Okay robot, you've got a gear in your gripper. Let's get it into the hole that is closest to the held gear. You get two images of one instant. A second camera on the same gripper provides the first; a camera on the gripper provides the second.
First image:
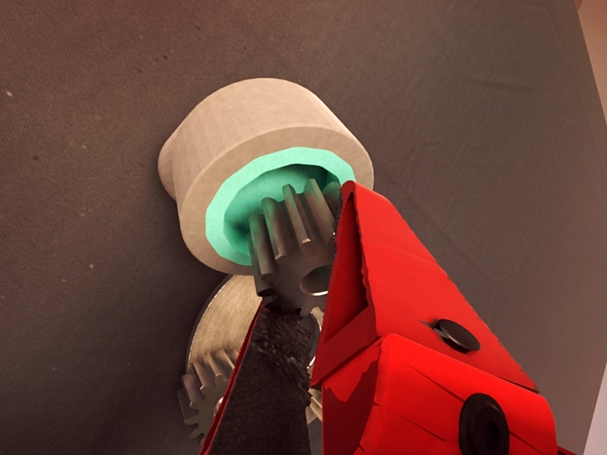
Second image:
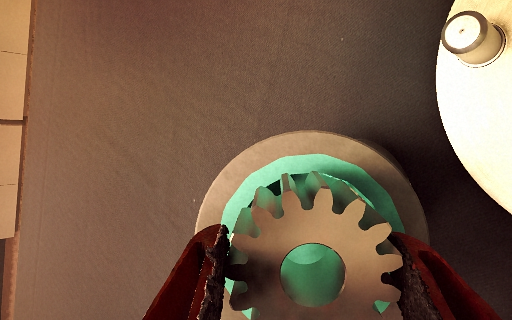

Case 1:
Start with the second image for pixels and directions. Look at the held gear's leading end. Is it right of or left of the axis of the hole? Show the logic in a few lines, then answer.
Leading end at (304, 239), hole at (310, 247)
Gap along the axis ≈ 6.5 mm
Pushed straight in, it lands at (302, 235)
Its miss has a component of 7.2 px left
Scale that way ≈ 3.15 px/mm
Offset = 7.2 / 3.15 = 2.3 mm
=> Left
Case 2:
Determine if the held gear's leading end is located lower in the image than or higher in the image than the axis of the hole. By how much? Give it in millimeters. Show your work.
Leading end at (304, 239), hole at (310, 247)
Gap along the axis ≈ 6.5 mm
Pushed straight in, it lands at (302, 235)
Its miss has a component of 12.0 px up in the image
Scale that way ≈ 3.14 px/mm
Offset = 12.0 / 3.14 = 3.8 mm
=> Higher, 3.8 mm
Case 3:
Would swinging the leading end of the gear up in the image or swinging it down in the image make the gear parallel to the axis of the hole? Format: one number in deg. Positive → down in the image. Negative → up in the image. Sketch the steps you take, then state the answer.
Leading end at (304, 239)
20 mm back along its center line: (310, 266)
If it were straight, that would be at (310, 255)
The difference has a component of 10.9 px down in the image
At about 4.06 px/mm, that's 10.9 / 4.06 = 2.7 mm
Its back end leans asin(2.7 / 20) = 8° that way, so its leading end points up in the image
=> 8
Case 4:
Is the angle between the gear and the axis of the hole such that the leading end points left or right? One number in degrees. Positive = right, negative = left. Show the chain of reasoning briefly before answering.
Leading end at (304, 239)
20 mm back along its center line: (310, 266)
If it were straight, that would be at (310, 255)
The difference has a component of 0.1 px right
At about 4.07 px/mm, that's 0.1 / 4.07 = 0.0 mm
Its back end leans asin(0.0 / 20) = 0° that way
=> 0
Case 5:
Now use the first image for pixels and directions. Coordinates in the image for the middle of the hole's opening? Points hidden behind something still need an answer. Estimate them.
(286, 216)
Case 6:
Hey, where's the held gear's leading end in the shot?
(303, 225)
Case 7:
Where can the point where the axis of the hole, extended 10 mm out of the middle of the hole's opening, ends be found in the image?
(295, 235)
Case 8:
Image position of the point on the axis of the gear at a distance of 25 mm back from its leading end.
(323, 279)
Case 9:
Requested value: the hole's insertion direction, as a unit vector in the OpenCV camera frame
[-0.36, -0.71, 0.61]
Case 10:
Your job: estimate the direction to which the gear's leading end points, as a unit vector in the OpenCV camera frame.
[-0.25, -0.69, 0.68]
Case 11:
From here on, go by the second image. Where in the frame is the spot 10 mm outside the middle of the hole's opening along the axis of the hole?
(313, 255)
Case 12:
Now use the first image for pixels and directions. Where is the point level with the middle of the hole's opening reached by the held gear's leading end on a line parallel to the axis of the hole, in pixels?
(297, 213)
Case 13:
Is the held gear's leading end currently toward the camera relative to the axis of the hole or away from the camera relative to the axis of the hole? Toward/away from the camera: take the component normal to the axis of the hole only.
Away
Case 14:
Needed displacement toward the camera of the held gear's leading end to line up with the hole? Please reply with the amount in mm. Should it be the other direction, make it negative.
1.3
